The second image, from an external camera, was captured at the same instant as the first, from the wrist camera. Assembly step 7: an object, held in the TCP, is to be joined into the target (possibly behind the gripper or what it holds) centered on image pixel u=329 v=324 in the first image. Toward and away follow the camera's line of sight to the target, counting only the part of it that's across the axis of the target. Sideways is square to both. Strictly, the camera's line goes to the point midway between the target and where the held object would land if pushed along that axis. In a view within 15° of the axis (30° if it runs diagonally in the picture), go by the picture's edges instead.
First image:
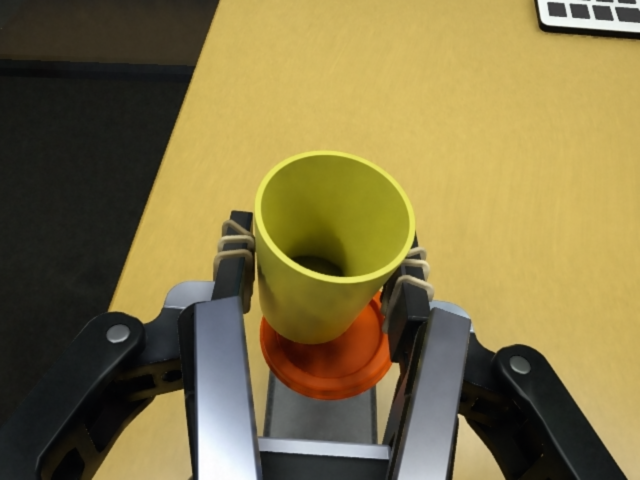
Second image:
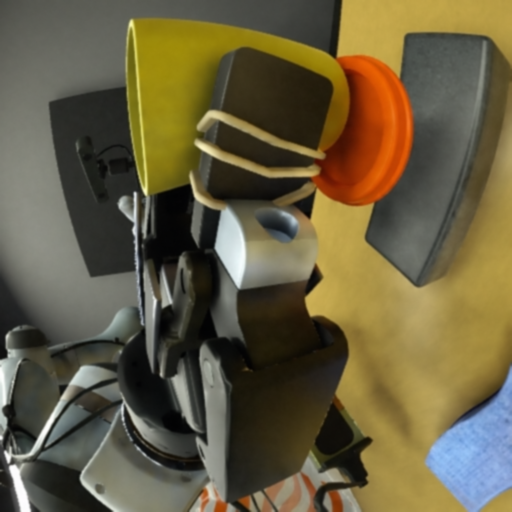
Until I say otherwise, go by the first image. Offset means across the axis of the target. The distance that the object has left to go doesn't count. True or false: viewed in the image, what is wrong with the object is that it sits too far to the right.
False
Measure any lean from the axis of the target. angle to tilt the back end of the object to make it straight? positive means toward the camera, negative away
-3°
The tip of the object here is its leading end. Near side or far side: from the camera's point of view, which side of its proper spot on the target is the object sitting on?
Far side
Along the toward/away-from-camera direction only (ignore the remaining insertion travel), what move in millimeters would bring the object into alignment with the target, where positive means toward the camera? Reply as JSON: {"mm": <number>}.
{"mm": 8}
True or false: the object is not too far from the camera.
False
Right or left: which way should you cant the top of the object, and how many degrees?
Left, 10 degrees
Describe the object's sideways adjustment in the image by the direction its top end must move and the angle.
Left, 10°
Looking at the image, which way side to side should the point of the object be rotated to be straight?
Right
